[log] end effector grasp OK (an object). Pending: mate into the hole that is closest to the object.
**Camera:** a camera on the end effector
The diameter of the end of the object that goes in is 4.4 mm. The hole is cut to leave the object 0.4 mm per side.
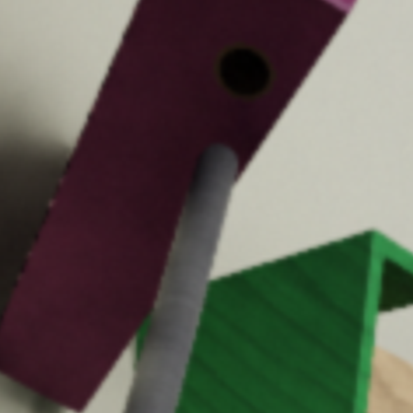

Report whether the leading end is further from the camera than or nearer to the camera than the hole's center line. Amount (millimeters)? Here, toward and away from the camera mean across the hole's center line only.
Further, 9 mm
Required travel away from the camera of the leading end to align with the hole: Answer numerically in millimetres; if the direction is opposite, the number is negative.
-9
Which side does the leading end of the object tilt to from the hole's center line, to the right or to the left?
Left
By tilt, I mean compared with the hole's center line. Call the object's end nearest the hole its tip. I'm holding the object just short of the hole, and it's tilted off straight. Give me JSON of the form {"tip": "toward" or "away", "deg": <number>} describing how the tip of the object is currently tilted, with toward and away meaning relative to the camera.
{"tip": "away", "deg": 20}
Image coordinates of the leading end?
(219, 157)
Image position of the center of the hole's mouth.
(244, 72)
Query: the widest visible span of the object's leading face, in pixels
41 px
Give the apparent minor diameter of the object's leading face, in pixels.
39 px
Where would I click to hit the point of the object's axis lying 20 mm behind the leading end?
(188, 267)
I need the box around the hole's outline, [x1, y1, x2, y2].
[219, 48, 269, 95]
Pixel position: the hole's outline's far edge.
(235, 92)
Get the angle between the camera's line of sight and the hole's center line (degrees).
45°
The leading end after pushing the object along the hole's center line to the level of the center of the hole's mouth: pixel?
(224, 145)
